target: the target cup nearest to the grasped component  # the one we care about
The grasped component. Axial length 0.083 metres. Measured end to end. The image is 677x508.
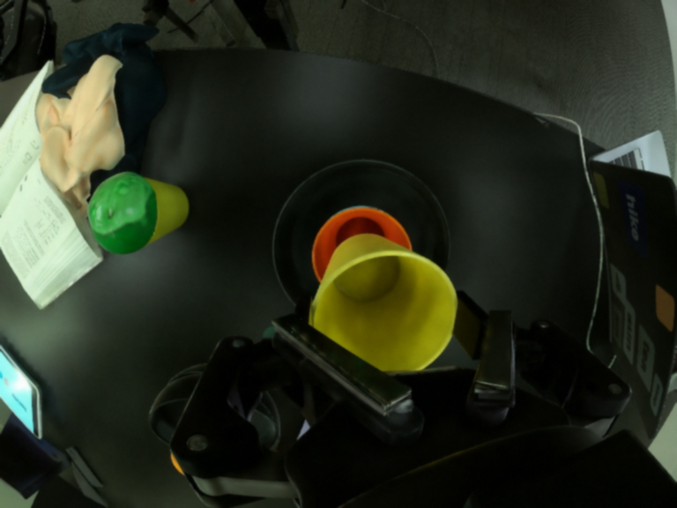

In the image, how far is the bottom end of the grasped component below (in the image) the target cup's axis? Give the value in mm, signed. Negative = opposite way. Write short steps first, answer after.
Leading end at (365, 268), target cup at (362, 258)
Gap along the axis ≈ 7.5 mm
Pushed straight in, it lands at (365, 266)
Its miss has a component of 8.0 px toward the bottom of the picture
Scale that way ≈ 1.26 px/mm
Offset = 8.0 / 1.26 = 6.3 mm
Final answer: 6.3
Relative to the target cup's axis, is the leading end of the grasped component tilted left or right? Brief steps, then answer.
Leading end at (365, 268)
50 mm back along its center line: (376, 297)
If it were straight, that would be at (368, 289)
The difference has a component of 8.5 px right
At about 1.67 px/mm, that's 8.5 / 1.67 = 5.1 mm
Its rear end leans asin(5.1 / 50) = 6° that way, so its leading end points left
Final answer: left
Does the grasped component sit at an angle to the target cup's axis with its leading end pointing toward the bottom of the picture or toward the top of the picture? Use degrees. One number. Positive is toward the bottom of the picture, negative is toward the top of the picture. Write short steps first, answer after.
Leading end at (365, 268)
50 mm back along its center line: (376, 297)
If it were straight, that would be at (368, 289)
The difference has a component of 7.9 px toward the bottom of the picture
At about 1.58 px/mm, that's 7.9 / 1.58 = 5.0 mm
Its rear end leans asin(5.0 / 50) = 6° that way, so its leading end points toward the top of the picture
Final answer: -6
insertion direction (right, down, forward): [0.05, -0.20, 0.98]
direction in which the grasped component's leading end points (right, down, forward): [-0.05, -0.30, 0.95]
